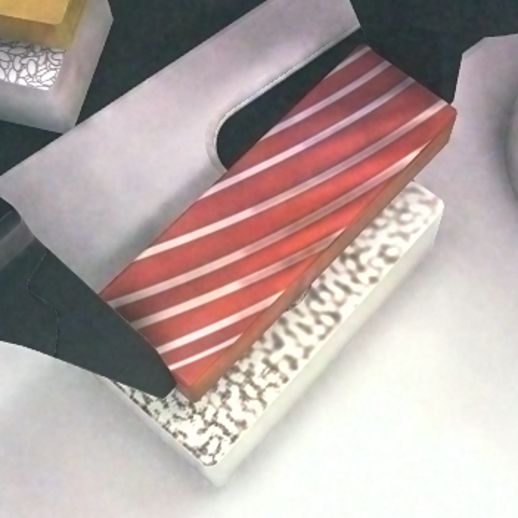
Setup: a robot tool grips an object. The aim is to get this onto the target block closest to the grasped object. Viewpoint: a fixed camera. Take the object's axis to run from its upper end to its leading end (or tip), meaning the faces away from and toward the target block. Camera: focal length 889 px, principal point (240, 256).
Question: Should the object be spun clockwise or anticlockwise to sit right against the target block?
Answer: anticlockwise
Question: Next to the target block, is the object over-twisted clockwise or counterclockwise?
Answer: clockwise
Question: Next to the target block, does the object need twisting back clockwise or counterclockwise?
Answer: counterclockwise
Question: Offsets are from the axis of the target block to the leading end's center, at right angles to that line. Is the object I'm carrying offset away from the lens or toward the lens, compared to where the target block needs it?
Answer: It's offset away from the lens.
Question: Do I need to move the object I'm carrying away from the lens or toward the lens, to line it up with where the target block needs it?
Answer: I need to move it toward the lens.
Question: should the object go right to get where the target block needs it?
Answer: no
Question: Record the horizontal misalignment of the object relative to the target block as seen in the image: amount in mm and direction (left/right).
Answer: 4.0 mm right
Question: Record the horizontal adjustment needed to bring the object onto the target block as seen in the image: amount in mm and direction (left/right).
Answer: 4.0 mm left
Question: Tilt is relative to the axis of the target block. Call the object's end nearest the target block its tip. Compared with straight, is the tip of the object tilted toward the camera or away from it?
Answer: The tip is tilted 2° toward the camera.
